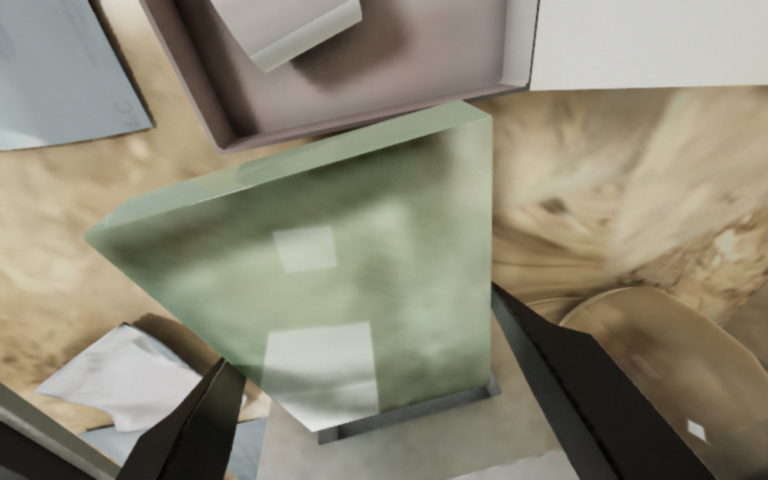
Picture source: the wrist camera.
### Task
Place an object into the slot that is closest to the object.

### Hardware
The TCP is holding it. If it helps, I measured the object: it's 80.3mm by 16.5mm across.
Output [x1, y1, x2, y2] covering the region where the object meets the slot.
[200, 60, 620, 480]
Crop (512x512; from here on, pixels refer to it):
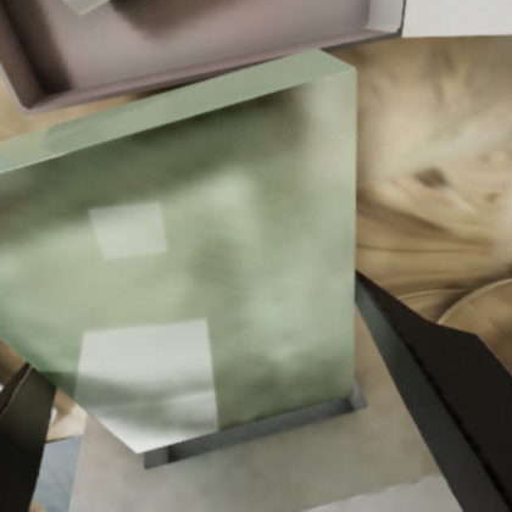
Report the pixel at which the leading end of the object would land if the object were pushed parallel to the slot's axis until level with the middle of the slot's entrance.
(242, 407)
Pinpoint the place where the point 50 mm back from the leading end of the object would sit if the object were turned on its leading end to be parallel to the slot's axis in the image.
(205, 316)
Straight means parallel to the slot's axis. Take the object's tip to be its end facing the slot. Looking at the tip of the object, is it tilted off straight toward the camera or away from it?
Away
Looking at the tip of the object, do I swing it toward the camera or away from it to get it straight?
Toward
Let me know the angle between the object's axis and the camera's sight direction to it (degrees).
25°
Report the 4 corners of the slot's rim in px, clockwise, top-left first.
(146, 417), (346, 360), (369, 407), (143, 470)
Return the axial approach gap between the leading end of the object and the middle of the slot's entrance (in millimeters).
4 mm
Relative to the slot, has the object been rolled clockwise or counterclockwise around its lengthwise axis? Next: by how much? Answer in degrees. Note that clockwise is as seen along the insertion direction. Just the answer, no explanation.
clockwise, 1°
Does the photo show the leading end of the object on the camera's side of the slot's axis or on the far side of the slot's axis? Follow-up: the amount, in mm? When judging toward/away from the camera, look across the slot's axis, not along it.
far side, 3 mm
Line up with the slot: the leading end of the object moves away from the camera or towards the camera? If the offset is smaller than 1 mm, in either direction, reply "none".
towards
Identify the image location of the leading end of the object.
(240, 401)
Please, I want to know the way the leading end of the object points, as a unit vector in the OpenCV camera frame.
[0.23, 0.76, 0.61]
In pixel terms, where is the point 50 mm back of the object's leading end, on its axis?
(204, 326)
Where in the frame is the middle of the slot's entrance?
(250, 412)
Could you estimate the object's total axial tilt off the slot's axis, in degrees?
4°
